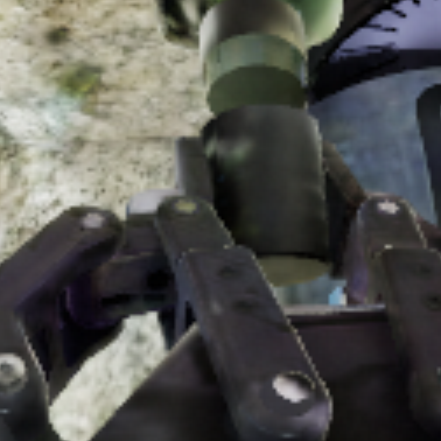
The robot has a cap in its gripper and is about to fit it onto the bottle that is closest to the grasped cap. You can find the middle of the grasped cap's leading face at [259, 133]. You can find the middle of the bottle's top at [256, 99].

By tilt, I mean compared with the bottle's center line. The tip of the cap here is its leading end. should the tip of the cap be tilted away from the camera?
yes
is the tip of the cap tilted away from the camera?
no
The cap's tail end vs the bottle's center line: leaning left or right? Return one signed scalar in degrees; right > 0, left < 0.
1
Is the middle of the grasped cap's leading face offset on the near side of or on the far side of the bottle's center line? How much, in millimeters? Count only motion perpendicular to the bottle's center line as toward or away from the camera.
Near side, 1.6 mm
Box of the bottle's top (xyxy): [206, 64, 306, 130]
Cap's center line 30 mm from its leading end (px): [266, 244]
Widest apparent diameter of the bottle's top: 100 px
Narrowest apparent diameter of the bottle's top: 66 px
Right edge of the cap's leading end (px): [318, 130]
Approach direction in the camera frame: [0.04, -0.84, 0.54]
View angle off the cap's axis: 63°
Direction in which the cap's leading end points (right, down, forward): [0.00, -0.92, 0.38]
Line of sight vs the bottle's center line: 49°
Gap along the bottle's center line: 13.3 mm
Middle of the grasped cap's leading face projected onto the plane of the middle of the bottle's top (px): [257, 95]
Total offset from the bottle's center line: 1.6 mm
